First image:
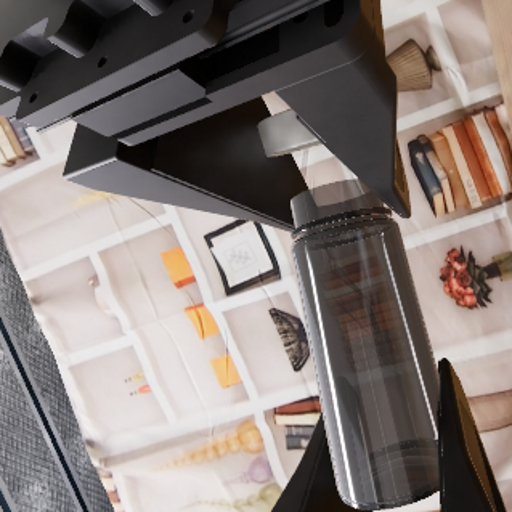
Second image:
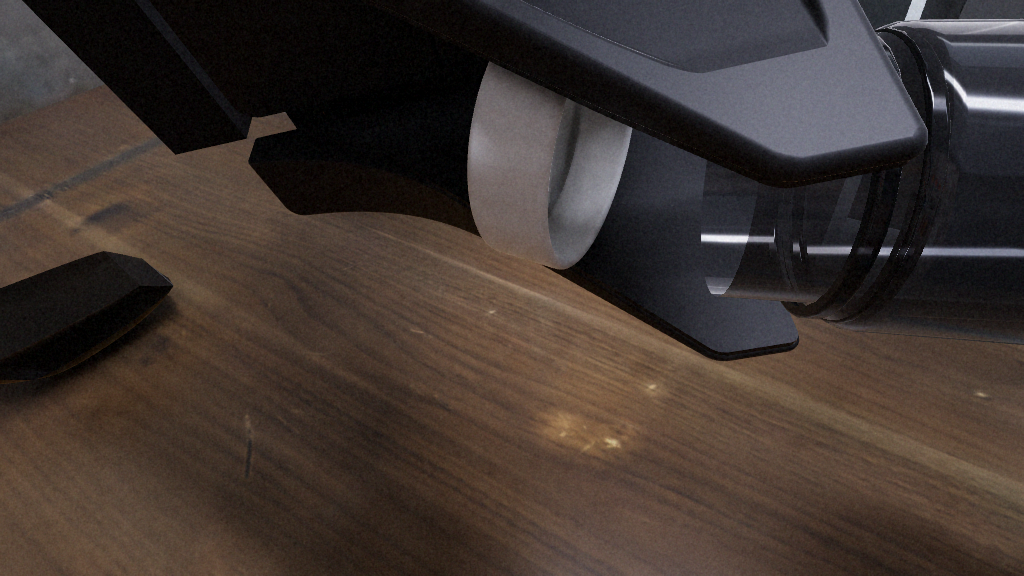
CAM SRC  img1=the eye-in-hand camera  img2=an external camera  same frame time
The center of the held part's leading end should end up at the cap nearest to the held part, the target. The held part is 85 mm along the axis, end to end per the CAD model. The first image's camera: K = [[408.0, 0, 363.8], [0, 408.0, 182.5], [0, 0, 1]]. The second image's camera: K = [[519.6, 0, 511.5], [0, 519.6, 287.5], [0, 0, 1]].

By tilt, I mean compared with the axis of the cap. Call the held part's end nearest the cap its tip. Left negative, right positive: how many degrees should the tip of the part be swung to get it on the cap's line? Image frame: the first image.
-3°
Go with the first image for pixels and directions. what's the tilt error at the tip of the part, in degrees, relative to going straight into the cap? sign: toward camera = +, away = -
-18°
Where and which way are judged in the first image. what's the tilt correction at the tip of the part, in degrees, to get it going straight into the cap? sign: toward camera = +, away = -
+18°
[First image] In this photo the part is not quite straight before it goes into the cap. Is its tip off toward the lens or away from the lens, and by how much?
Away from the lens, 18°
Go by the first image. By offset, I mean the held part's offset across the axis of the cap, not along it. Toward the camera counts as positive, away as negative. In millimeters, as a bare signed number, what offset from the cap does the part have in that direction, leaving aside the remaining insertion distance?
-1
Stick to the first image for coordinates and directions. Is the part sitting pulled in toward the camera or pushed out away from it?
Pushed out away from the camera, 1 mm.
